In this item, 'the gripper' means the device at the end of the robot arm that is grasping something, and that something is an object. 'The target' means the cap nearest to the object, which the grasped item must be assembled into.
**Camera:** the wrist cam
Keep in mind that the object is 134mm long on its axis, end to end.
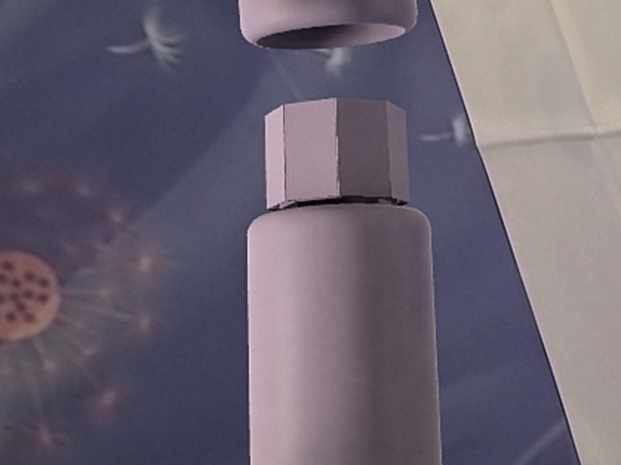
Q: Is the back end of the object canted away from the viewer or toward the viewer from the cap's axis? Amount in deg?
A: 7° toward
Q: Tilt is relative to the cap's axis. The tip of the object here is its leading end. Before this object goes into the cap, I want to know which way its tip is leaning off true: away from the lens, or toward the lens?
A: Away from the lens
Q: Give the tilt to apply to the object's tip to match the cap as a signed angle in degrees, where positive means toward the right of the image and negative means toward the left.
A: -3°
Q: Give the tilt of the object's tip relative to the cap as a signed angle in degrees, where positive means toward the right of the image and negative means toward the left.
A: +3°
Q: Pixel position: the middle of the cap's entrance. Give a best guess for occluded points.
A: (331, 36)
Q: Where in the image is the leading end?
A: (335, 113)
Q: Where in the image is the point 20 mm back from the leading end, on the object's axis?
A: (340, 280)
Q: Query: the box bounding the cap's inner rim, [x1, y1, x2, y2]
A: [255, 23, 405, 49]
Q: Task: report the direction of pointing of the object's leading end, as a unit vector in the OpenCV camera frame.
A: [-0.05, -0.96, 0.26]
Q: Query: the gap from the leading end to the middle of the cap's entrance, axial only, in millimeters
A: 9.5
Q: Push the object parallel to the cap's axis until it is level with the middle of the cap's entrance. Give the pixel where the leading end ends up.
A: (329, 36)
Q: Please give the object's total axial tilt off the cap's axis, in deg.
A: 7
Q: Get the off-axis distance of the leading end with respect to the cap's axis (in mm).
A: 0.6
